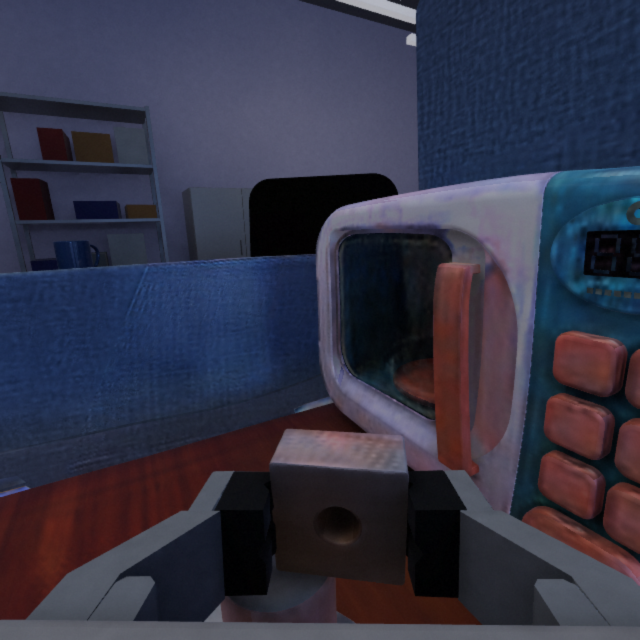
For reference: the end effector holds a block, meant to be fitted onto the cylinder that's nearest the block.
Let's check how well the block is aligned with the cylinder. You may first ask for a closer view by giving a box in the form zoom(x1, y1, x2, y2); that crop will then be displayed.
zoom(110, 270, 480, 640)
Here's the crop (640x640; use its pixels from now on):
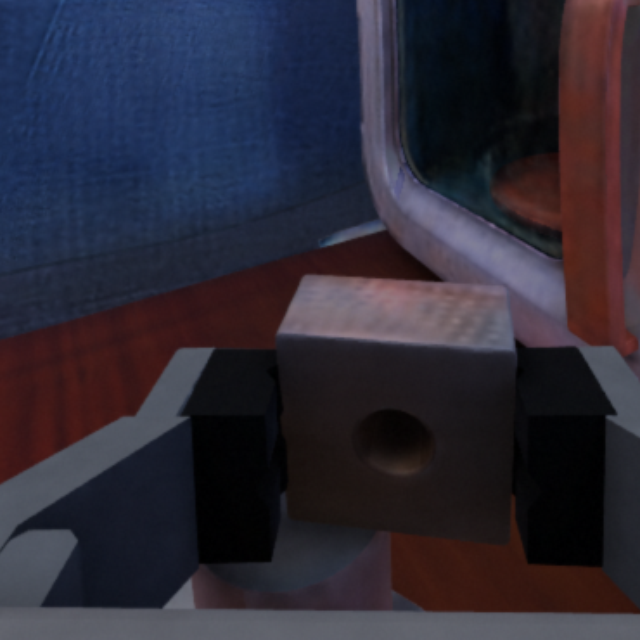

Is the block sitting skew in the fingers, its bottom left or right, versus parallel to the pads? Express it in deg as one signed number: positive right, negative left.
0

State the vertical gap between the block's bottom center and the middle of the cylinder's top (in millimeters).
0.7

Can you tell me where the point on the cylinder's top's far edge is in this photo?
(292, 414)

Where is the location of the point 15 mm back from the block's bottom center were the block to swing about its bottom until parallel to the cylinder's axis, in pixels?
(398, 398)

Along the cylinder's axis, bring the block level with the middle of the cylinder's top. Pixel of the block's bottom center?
(400, 492)

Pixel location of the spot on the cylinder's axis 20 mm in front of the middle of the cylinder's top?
(279, 370)

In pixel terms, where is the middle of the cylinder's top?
(288, 490)

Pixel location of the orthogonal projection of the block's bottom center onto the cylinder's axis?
(287, 486)

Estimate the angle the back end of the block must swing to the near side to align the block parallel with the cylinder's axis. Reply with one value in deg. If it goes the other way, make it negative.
0

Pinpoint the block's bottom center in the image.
(400, 488)

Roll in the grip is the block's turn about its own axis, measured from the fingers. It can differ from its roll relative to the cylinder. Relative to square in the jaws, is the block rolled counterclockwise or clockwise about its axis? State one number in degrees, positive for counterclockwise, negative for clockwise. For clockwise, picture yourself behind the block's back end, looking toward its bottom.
-7

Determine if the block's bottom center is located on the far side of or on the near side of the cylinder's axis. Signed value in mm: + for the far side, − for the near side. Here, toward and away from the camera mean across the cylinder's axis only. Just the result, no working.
-2.0

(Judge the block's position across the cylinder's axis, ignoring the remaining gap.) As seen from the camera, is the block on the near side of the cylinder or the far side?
near
